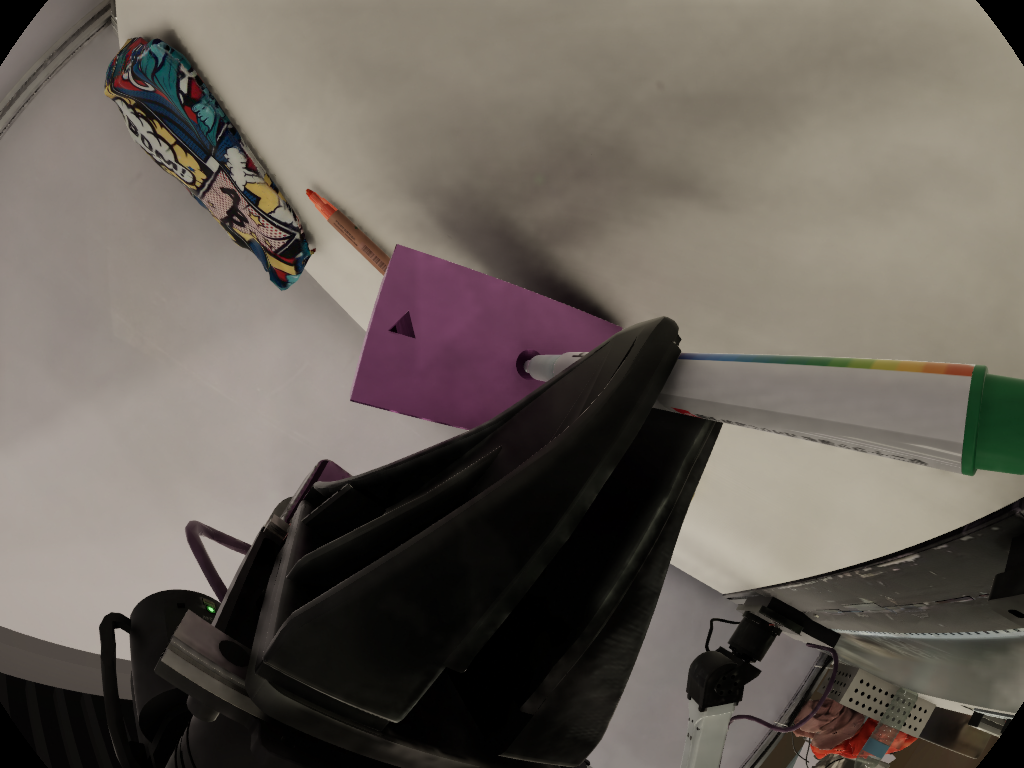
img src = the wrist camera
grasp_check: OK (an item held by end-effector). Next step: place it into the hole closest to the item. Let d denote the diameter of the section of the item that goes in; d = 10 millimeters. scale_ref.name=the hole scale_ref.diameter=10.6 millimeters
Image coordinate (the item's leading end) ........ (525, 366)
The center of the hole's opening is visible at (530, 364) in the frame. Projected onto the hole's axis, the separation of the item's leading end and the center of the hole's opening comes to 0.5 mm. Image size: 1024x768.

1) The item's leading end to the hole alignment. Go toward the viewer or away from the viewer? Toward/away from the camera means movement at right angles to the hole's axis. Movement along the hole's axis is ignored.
away
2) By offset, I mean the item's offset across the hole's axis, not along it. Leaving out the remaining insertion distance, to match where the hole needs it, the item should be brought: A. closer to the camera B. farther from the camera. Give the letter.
B
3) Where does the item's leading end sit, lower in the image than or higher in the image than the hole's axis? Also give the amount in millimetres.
lower, 0.4 mm
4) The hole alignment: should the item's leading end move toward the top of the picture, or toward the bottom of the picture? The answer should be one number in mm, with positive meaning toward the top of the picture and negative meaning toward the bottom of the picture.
0.4
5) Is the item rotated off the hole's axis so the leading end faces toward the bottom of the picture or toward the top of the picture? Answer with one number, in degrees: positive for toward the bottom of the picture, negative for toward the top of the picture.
-3.2
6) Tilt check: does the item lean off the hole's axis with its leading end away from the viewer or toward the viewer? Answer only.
away
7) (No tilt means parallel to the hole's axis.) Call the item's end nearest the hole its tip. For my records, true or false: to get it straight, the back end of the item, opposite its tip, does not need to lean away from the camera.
False
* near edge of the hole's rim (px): (515, 365)
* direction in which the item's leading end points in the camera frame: [-0.33, -0.08, 0.94]
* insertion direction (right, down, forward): [-0.38, -0.02, 0.92]
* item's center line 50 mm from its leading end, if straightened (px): (613, 361)
